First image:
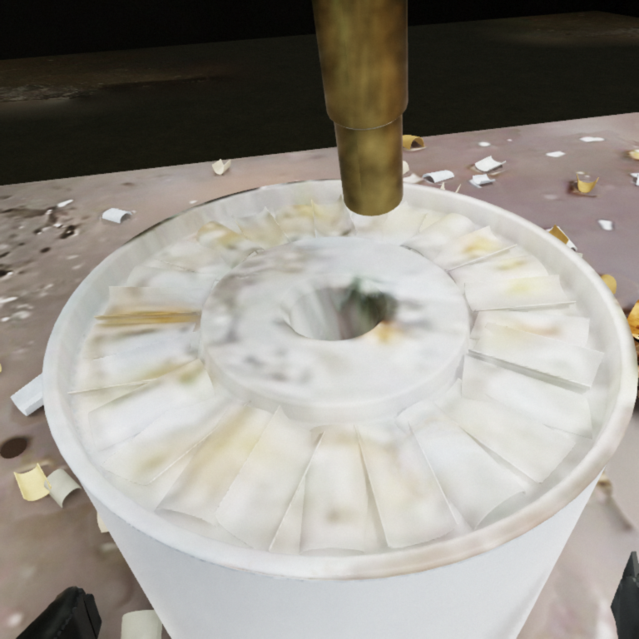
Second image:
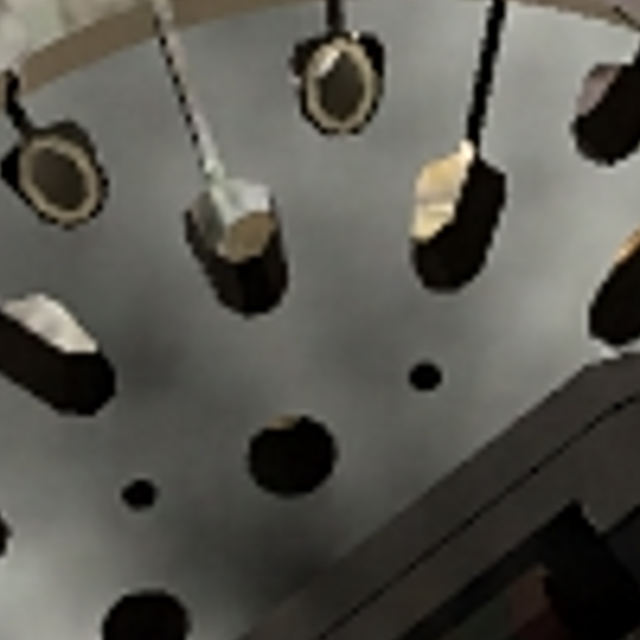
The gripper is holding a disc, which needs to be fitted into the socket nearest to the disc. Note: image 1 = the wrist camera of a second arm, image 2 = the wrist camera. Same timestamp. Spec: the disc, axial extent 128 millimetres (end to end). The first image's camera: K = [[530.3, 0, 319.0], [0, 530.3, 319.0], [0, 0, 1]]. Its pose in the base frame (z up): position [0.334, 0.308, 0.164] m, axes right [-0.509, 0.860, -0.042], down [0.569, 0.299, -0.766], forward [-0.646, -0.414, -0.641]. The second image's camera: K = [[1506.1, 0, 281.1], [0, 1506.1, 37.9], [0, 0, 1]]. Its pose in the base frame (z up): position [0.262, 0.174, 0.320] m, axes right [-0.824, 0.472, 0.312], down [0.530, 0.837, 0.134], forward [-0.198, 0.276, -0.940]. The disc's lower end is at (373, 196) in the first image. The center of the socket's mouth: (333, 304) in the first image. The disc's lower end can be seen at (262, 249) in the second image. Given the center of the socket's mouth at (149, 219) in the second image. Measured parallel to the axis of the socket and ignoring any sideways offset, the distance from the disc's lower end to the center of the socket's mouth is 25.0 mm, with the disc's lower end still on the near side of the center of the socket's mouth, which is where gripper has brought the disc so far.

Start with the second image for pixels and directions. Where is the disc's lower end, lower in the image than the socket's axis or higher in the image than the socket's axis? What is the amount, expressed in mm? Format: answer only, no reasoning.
higher, 0.8 mm
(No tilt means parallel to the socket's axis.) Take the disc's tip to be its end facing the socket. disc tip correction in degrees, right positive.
-11
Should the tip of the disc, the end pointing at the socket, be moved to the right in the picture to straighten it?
No
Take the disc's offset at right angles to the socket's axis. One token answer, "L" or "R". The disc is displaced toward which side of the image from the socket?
R
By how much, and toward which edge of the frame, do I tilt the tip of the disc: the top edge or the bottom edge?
8° toward the bottom edge
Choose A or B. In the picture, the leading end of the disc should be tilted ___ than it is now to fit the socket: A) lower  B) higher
A
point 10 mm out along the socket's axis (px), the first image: (332, 270)
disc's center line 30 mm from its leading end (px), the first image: (363, 63)
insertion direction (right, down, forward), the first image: [0.04, 0.77, 0.64]
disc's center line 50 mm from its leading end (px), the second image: (311, 420)
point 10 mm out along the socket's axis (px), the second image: (163, 235)
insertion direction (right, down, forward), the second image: [-0.31, -0.13, 0.94]
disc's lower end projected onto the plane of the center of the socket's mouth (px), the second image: (217, 209)
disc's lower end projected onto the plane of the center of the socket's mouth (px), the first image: (370, 287)
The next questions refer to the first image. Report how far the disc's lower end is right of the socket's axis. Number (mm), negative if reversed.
9.4
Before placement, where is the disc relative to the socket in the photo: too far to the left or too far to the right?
It's too far to the right.
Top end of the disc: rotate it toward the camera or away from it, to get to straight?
Away
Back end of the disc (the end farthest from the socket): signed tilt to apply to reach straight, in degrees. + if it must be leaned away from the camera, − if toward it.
12°
